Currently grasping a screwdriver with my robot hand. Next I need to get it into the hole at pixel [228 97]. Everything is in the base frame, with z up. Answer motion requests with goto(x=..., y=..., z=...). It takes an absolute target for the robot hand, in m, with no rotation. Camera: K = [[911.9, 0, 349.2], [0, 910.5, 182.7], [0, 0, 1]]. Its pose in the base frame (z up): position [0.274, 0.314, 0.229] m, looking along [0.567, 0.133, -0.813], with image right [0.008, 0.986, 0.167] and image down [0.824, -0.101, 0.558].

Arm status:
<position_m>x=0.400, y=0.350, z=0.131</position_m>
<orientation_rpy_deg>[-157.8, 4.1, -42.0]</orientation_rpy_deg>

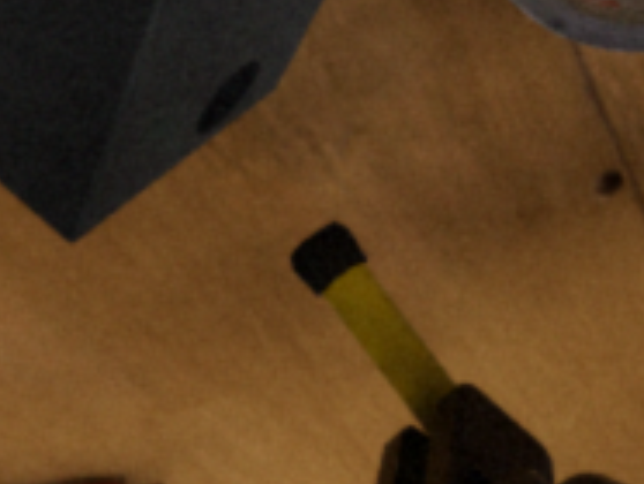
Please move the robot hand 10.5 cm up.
goto(x=0.400, y=0.350, z=0.236)
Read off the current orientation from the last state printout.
[-157.8, 4.1, -42.0]
